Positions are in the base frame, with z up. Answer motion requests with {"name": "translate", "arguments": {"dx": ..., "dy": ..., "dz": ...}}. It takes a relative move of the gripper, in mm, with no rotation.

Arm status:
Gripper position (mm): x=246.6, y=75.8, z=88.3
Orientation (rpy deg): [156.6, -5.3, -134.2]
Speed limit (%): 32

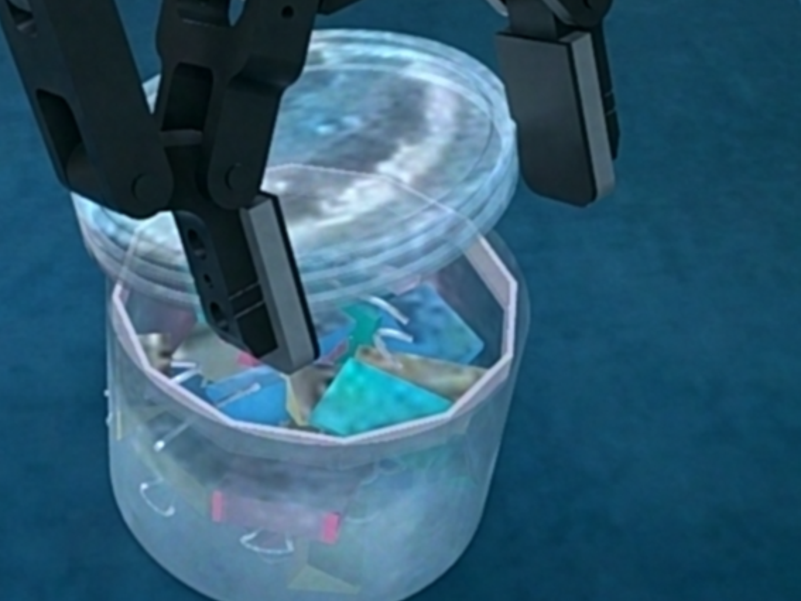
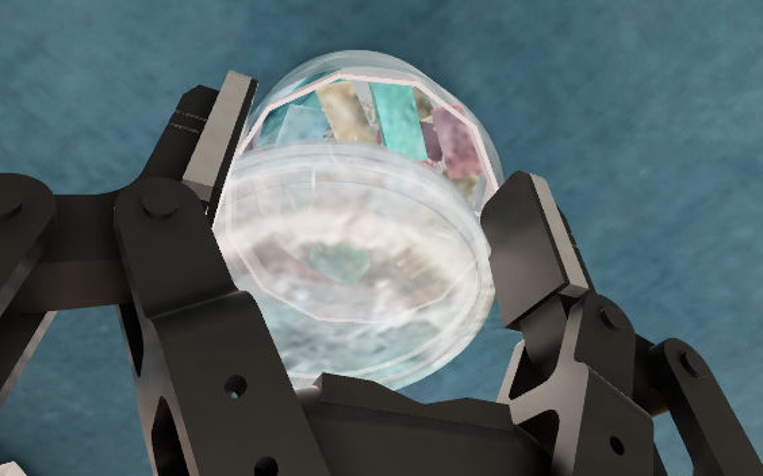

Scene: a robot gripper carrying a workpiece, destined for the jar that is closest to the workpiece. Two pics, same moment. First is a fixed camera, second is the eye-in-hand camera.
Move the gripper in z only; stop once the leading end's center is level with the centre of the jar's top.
{"name": "translate", "arguments": {"dx": 0.0, "dy": 0.0, "dz": -16.4}}

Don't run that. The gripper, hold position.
{"name": "translate", "arguments": {"dx": 0.0, "dy": 0.0, "dz": 0.0}}
